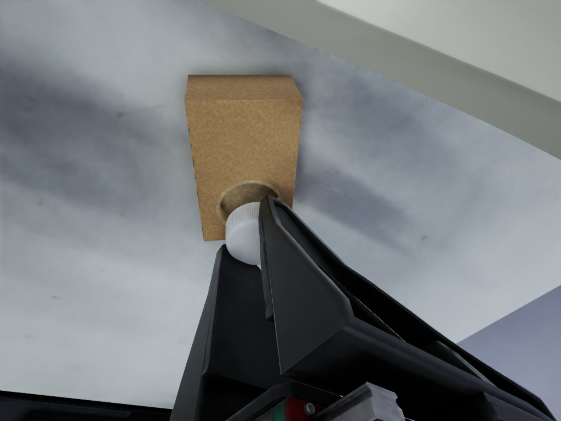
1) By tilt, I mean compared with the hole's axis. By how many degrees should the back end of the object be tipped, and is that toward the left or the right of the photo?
3°, toward the right.
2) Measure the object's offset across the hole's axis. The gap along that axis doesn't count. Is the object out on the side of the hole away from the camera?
Yes
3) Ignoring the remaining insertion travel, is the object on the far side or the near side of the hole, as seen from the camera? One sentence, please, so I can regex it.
It is on the far side.
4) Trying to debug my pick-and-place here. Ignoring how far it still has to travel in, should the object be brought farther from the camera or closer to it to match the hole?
Closer
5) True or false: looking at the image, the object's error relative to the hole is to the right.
True
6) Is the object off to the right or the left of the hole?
It's off to the right.
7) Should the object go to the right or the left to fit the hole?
It should go to the left.
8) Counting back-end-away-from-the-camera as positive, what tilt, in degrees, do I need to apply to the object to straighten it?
2 degrees
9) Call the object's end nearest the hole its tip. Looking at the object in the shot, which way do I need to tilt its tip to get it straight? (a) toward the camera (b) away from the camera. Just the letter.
a
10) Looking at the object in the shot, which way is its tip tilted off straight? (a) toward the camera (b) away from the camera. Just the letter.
b
